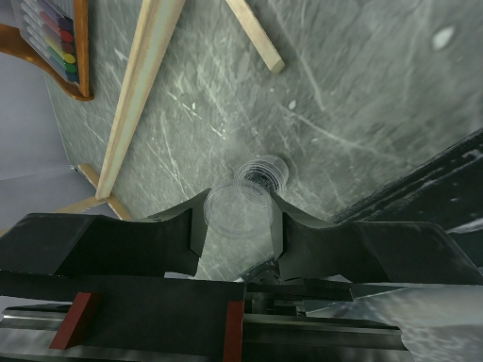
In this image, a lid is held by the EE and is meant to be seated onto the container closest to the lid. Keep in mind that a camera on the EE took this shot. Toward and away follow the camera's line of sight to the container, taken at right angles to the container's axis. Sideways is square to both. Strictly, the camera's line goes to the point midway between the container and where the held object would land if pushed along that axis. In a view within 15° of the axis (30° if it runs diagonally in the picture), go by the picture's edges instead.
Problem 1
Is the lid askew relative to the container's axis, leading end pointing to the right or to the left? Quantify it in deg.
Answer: 20.7° left
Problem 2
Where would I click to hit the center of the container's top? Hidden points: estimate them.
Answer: [256, 188]
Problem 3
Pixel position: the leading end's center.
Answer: [238, 207]
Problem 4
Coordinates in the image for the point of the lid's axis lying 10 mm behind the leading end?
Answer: [237, 214]
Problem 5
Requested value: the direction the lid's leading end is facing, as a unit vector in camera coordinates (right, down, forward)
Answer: [0.05, -0.47, 0.88]
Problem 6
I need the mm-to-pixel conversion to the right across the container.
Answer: 0.9
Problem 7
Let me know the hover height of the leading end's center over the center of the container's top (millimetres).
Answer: 39.6
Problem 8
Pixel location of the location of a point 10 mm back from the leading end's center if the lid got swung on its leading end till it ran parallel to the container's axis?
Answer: [233, 213]
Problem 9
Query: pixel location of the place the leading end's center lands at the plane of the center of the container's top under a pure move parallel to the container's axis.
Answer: [254, 188]
